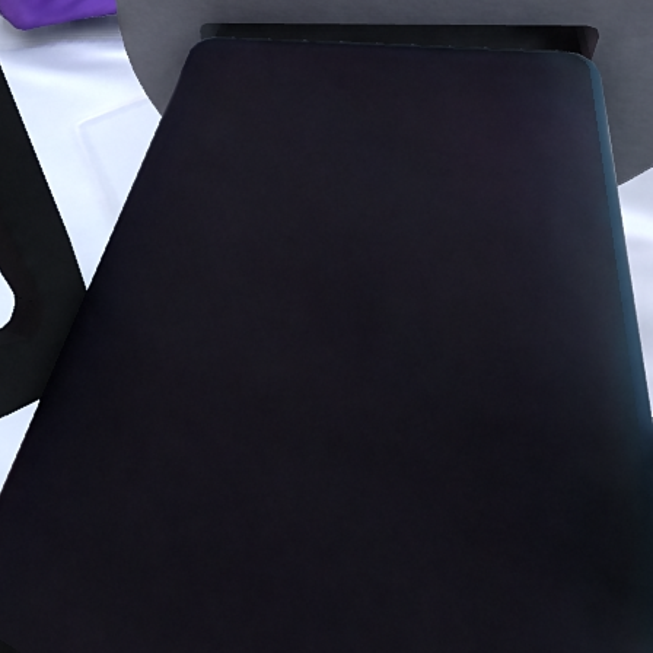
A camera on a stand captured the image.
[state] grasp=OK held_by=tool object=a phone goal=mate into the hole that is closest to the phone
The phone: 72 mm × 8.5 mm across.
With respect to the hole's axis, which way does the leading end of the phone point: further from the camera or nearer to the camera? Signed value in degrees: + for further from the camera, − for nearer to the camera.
-8

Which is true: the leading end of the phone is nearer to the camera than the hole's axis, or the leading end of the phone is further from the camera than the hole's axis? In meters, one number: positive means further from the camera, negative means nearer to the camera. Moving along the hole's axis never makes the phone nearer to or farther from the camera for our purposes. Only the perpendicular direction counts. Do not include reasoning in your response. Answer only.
0.0000

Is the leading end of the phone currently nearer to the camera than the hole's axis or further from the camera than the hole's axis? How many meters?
0.0000 m

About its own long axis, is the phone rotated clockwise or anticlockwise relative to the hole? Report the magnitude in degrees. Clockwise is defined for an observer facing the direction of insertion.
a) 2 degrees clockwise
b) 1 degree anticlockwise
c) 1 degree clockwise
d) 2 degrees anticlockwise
a

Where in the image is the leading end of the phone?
(366, 54)

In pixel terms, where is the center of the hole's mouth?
(368, 43)

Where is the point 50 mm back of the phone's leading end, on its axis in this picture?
(328, 270)

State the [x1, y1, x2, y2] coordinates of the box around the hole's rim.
[201, 23, 599, 68]

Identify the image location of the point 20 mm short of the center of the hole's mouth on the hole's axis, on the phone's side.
(356, 102)

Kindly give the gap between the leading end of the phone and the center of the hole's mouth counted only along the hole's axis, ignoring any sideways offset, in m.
0.0039 m

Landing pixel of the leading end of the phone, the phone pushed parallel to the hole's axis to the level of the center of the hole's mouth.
(368, 43)

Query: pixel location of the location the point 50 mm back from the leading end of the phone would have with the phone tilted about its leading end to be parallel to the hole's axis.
(328, 243)
